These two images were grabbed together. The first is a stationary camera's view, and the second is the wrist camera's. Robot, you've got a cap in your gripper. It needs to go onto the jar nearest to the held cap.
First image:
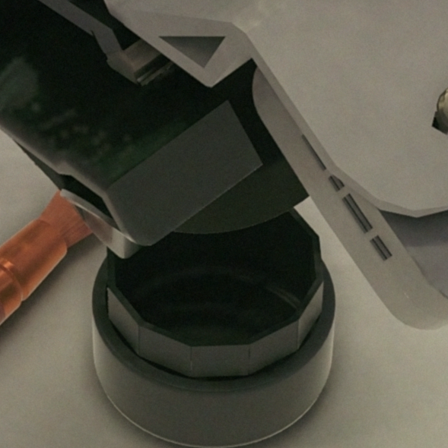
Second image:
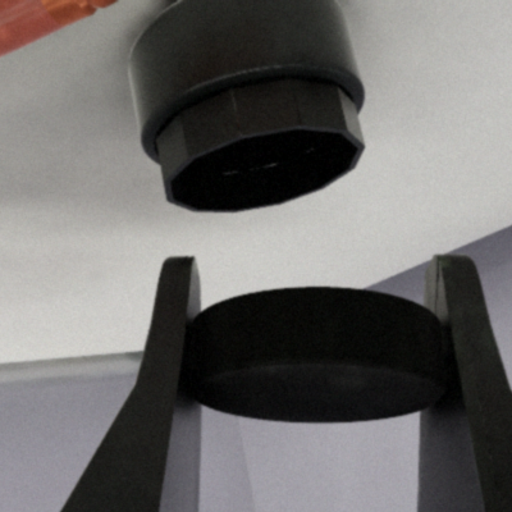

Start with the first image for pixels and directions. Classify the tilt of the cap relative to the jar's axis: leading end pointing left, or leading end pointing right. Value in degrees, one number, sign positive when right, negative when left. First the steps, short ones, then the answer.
Leading end at (230, 133)
10 mm back along its center line: (215, 95)
If it were straight, that would be at (231, 94)
The difference has a component of 15.3 px left
At about 5.68 px/mm, that's 15.3 / 5.68 = 2.7 mm
Its tail end leans asin(2.7 / 10) = 16° that way, so its leading end points right
Final answer: 16

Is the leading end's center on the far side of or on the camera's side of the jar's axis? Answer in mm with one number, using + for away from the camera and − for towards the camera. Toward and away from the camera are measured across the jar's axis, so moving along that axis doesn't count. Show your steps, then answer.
The first image: leading end at (230, 133), jar at (214, 261)
The second image: leading end at (312, 331), jar at (262, 174)
Let g be the gap along the axis, d the offset away from the first image's camera, and s the offset to the right in the first image
s ≈ 2.4 mm
In the first image it looks 23.0 mm out along the axis: 0.64 g + 0.77 d = 23.0
In the second image it looks 31.3 mm out along the axis: 0.93 g - 0.27 d + 0.24 s = 31.3
Solving: g = 33.6 mm, d = 1.9 mm
Final answer: 1.9

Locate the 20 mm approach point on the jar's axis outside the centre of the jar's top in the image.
(215, 191)

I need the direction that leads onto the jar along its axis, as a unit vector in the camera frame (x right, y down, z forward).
[-0.05, 0.65, 0.76]

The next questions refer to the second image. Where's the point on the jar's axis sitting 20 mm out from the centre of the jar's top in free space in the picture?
(282, 268)

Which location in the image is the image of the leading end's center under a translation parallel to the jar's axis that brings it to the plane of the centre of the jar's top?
(278, 171)

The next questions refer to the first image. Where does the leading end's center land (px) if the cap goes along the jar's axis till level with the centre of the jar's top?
(227, 253)

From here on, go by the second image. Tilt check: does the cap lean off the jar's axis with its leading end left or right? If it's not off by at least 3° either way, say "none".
Right

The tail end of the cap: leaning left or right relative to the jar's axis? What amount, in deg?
11° left

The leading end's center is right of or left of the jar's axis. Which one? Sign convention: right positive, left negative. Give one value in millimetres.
3.1

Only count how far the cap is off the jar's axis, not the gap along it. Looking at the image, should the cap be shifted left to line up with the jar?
Yes
